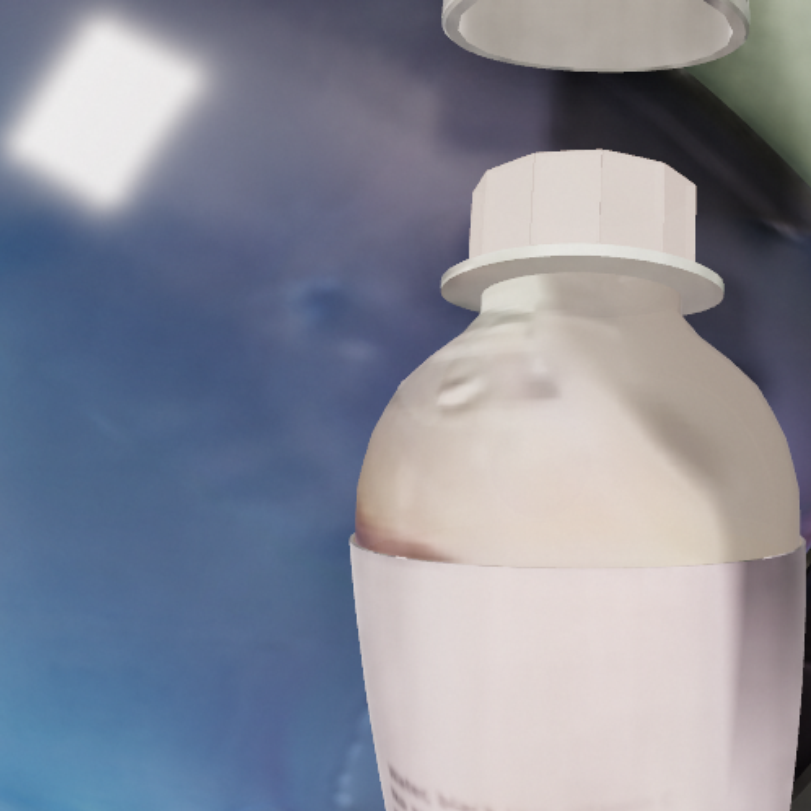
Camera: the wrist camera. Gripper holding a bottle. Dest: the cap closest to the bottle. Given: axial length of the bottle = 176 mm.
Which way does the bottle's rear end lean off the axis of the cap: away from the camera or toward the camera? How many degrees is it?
toward, 15°
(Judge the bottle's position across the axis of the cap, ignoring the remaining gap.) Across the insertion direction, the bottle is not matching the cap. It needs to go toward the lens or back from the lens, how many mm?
Toward the lens, 14.2 mm.
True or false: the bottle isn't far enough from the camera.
False
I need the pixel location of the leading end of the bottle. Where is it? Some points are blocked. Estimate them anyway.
(585, 195)
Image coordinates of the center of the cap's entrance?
(595, 30)
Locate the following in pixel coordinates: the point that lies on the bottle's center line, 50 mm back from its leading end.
(577, 520)
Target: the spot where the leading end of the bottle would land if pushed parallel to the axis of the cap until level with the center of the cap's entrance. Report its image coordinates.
(591, 62)
